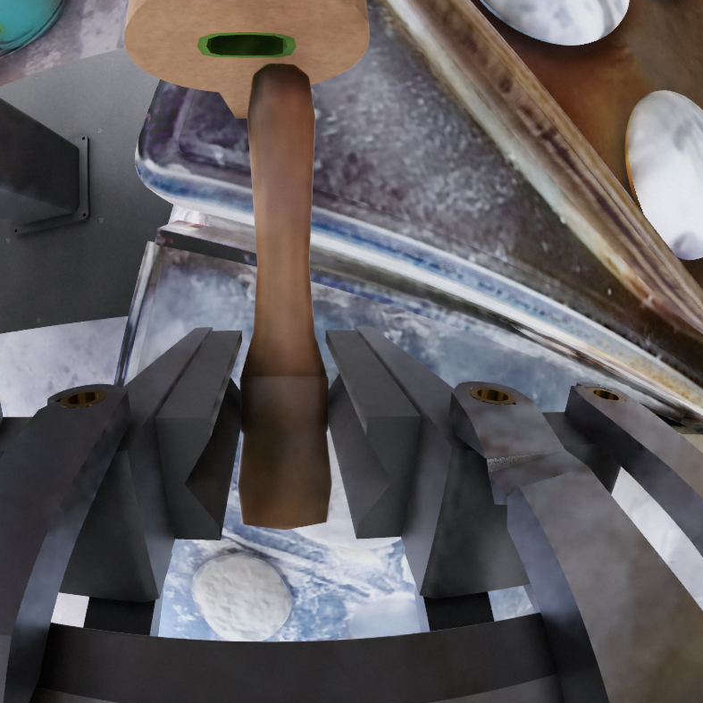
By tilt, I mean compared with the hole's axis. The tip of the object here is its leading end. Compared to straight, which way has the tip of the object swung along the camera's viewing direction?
Away from the camera
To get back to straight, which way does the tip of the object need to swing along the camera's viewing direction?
Toward the camera
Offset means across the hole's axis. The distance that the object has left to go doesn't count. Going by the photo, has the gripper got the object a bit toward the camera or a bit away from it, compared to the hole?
A bit toward the camera, 1 mm.
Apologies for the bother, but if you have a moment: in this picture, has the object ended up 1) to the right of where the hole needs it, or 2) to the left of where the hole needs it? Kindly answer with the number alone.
1
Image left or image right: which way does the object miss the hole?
Image right
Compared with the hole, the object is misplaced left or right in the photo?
Right
